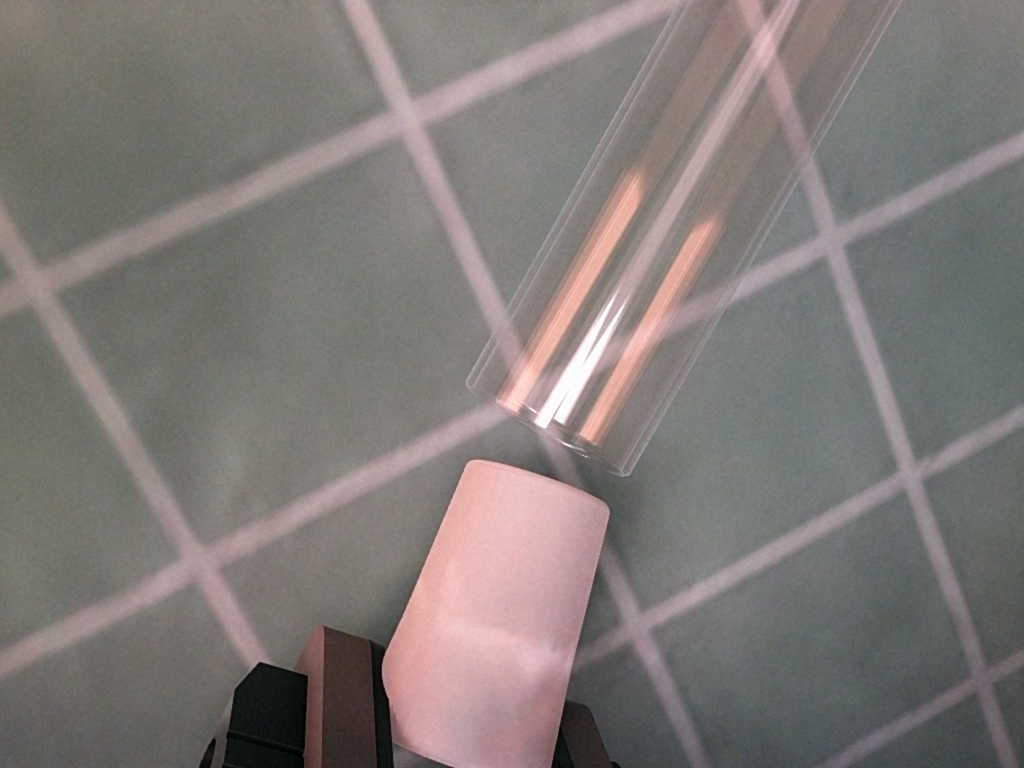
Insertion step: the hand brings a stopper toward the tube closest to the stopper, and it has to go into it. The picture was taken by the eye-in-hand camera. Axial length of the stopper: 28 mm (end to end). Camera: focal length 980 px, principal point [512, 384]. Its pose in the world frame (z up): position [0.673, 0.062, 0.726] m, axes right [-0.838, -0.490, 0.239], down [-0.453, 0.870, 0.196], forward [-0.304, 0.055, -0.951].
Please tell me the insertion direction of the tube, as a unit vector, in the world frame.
[0.00, -1.00, 0.00]
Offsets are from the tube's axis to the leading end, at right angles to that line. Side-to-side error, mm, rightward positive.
2.2 mm
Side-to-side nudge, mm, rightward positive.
-2.2 mm
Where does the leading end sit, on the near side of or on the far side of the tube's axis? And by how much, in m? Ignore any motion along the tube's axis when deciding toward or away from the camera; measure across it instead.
0.0002 m to the near side
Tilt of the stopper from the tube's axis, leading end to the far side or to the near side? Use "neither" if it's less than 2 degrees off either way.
Far side
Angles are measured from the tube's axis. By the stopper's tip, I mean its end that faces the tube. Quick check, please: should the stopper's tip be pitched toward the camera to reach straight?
Yes
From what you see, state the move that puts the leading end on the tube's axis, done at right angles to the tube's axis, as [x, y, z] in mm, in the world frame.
[2.0, 0.0, -1.0]
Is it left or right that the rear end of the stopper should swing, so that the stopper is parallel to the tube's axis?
Left
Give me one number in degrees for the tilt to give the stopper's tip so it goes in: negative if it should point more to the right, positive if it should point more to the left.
-11°
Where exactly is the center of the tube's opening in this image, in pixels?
[546, 429]
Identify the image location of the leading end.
[539, 483]
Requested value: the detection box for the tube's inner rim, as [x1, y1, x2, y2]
[471, 387, 620, 473]
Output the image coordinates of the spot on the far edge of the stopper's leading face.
[538, 490]
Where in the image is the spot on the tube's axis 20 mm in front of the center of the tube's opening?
[453, 592]
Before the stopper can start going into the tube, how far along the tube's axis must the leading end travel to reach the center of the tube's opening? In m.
0.0052 m
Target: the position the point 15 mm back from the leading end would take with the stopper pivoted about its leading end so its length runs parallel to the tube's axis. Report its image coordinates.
[470, 605]
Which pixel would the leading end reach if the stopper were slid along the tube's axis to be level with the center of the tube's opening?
[564, 439]
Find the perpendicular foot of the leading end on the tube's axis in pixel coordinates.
[521, 472]
